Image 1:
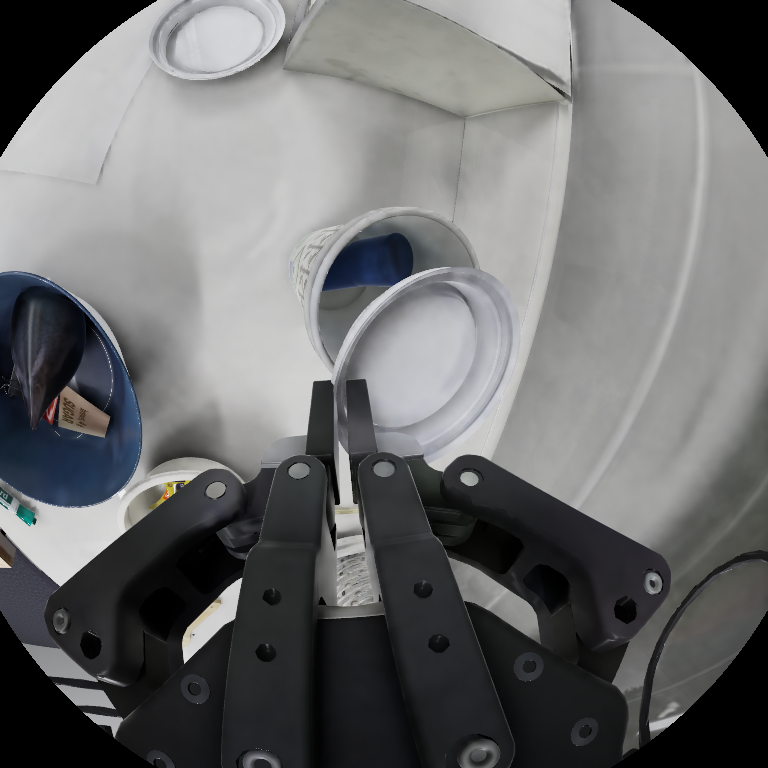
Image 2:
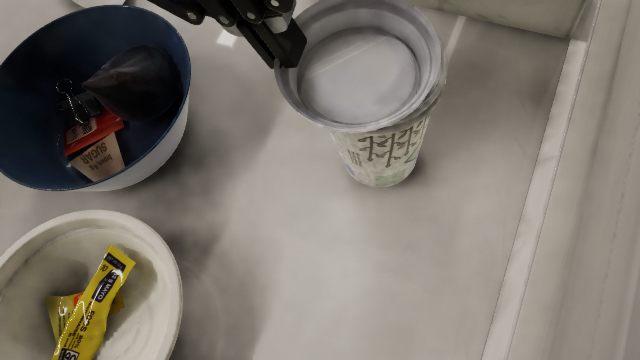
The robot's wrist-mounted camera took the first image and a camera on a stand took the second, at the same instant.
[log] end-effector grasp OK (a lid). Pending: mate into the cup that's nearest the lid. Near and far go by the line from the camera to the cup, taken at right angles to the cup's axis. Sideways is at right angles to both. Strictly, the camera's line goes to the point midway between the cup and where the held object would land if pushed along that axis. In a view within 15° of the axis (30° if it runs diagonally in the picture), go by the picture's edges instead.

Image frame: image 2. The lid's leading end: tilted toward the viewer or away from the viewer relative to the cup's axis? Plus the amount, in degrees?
1.1° away
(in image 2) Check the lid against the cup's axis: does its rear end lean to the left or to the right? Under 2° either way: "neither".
neither
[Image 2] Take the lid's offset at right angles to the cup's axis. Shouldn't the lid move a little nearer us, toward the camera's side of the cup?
No
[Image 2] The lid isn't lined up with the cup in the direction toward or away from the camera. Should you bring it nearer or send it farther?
Farther
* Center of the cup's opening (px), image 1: [410, 309]
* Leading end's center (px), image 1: [415, 360]
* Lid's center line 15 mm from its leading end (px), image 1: [435, 377]
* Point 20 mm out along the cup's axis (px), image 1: [436, 324]
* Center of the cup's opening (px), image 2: [373, 63]
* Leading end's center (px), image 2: [358, 77]
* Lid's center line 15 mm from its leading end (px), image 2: [356, 61]
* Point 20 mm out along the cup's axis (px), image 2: [371, 41]
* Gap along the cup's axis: 11.5 mm
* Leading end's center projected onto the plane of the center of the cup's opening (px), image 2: [359, 88]
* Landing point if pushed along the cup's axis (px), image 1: [401, 350]
